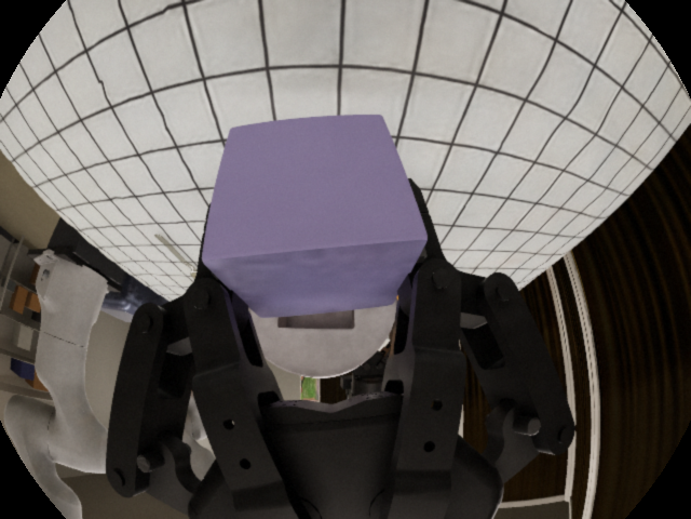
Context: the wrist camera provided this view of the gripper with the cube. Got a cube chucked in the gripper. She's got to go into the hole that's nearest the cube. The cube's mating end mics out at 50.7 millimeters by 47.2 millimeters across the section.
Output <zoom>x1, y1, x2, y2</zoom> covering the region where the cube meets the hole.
<zoom>170, 120, 470, 420</zoom>
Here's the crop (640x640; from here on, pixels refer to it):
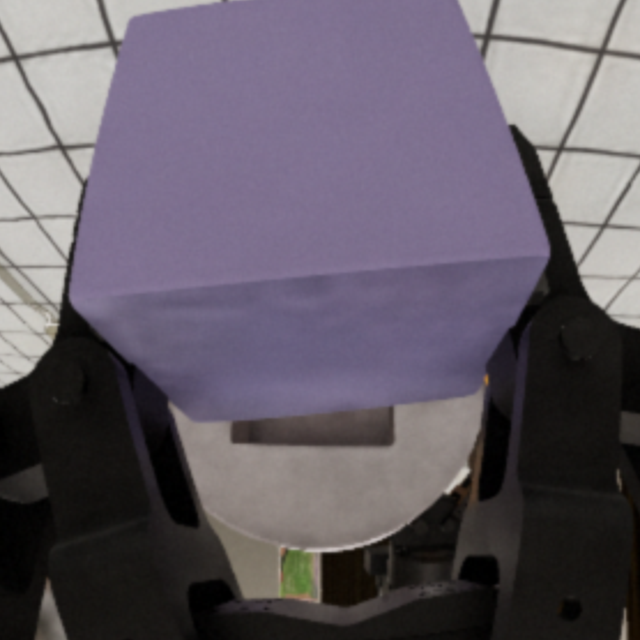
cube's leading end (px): [322, 294]
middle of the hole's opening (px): [313, 372]
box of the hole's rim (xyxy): [229, 304, 394, 447]
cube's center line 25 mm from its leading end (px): [314, 218]
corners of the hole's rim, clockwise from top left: [242, 304], [392, 306], [394, 447], [229, 443]
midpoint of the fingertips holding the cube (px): [308, 158]
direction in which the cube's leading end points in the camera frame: [-0.03, 0.46, 0.89]
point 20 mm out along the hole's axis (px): [309, 350]
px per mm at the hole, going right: 3.0
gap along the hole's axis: 81 mm
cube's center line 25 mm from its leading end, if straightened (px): [314, 218]
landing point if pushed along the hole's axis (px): [336, 410]
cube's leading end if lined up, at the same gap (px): [286, 237]
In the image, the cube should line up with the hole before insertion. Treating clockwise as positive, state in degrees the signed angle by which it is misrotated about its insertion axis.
-7°
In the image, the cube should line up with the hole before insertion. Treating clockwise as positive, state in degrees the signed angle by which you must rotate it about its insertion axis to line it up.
+7°
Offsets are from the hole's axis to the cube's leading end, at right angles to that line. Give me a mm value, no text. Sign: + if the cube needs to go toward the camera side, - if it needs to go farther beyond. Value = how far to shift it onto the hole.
-14
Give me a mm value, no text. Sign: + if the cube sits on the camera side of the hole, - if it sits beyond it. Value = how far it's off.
14
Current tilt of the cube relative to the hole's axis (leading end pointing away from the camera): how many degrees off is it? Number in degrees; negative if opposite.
0
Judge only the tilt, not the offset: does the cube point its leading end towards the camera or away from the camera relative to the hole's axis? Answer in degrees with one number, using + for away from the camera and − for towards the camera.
0
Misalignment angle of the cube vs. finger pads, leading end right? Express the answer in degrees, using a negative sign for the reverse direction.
0
